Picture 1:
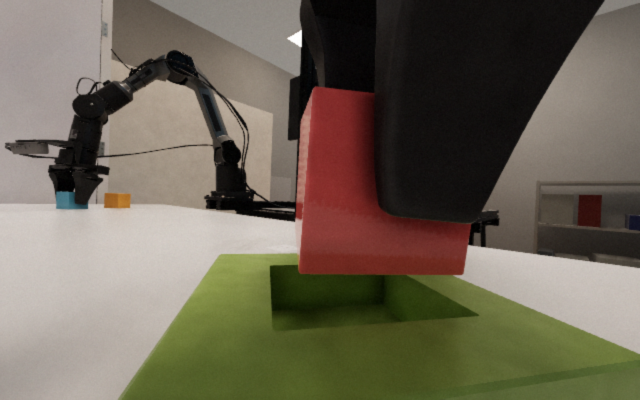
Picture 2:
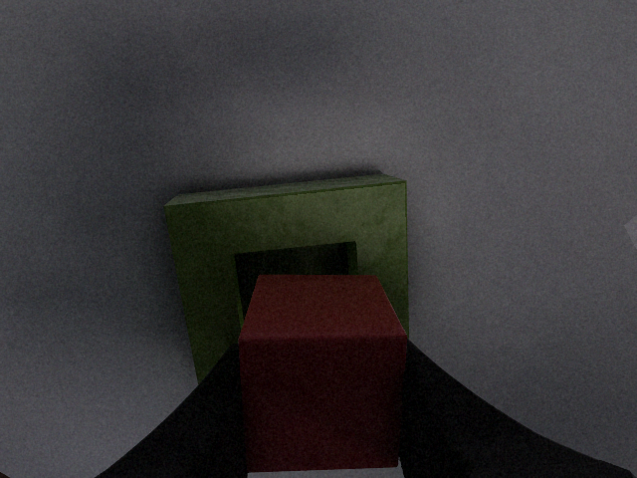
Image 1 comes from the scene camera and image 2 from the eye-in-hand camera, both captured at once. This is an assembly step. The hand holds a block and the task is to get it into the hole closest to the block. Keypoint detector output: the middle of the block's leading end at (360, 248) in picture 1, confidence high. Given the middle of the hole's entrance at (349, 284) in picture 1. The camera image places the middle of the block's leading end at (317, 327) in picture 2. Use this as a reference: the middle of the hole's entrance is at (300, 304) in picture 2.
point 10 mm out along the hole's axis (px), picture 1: (350, 250)
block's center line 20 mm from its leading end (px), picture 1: (366, 183)
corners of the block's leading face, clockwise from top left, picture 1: (292, 229), (394, 232), (464, 276), (299, 275)
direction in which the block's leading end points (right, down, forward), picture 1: [-0.07, 0.99, 0.13]
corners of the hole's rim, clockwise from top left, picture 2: (229, 254), (356, 239), (362, 349), (246, 368)
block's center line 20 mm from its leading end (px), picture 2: (320, 360)
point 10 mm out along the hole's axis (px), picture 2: (303, 317)
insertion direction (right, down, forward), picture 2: [-0.16, -0.26, 0.95]
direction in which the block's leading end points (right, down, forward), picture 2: [-0.04, -0.27, 0.96]
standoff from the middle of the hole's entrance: 10 mm
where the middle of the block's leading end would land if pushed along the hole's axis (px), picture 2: (313, 315)
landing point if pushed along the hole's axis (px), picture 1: (359, 279)
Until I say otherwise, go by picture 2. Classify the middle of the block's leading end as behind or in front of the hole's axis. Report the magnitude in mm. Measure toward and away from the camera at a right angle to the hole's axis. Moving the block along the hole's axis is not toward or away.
behind, 6 mm
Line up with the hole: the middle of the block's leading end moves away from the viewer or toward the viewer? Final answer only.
toward
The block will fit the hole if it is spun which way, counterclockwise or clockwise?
counterclockwise
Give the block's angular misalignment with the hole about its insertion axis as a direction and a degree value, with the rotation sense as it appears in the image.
clockwise 5 deg
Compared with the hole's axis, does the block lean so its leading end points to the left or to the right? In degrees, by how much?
right, 7°
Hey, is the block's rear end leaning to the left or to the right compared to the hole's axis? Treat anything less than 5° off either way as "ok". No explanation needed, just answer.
left
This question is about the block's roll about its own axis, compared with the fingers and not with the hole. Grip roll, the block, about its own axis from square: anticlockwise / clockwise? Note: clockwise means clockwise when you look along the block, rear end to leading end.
clockwise
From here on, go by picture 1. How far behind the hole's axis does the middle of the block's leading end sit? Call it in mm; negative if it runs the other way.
6
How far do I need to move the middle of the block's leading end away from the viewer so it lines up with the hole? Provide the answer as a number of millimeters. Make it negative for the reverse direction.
-6
